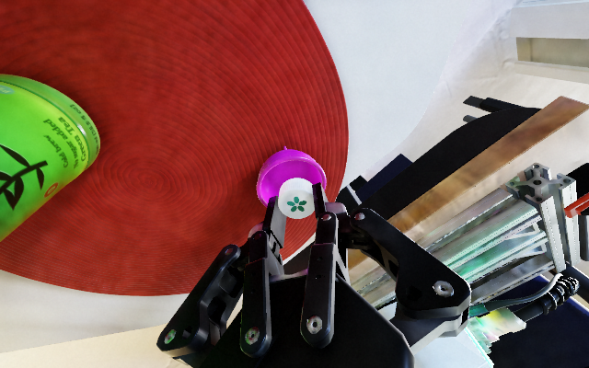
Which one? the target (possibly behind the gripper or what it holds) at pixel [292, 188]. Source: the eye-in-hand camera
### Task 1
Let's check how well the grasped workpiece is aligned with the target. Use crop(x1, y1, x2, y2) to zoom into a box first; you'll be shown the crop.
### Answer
crop(240, 130, 360, 250)
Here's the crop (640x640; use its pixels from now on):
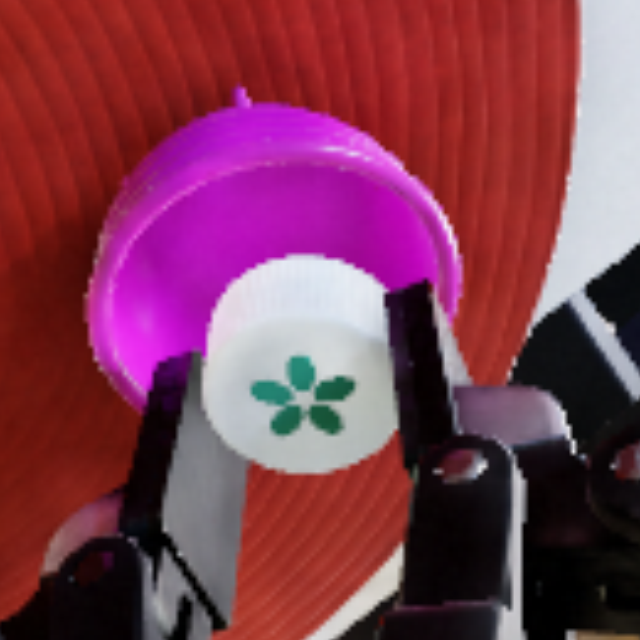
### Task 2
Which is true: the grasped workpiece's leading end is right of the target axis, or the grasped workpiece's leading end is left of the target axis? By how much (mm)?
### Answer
Right, 2.7 mm
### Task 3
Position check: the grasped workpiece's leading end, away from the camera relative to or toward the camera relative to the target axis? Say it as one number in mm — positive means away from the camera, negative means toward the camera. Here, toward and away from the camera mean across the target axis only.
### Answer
1.5
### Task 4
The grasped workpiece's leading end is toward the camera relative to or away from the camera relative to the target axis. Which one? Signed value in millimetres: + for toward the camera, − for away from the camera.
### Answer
-1.5
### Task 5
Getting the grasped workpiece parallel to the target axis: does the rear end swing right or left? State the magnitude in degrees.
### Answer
Right, 11°
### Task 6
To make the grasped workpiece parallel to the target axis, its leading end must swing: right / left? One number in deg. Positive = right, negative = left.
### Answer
-11
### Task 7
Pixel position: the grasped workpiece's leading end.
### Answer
(306, 335)
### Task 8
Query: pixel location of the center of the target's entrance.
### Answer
(280, 312)
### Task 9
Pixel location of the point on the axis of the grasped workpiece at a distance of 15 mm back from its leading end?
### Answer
(304, 394)
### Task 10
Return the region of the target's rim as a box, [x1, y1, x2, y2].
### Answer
[108, 164, 443, 436]
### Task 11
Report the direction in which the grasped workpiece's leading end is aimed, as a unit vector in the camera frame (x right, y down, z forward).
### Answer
[0.03, -0.53, 0.84]
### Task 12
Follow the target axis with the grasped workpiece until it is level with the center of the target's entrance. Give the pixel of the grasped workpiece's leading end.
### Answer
(299, 313)
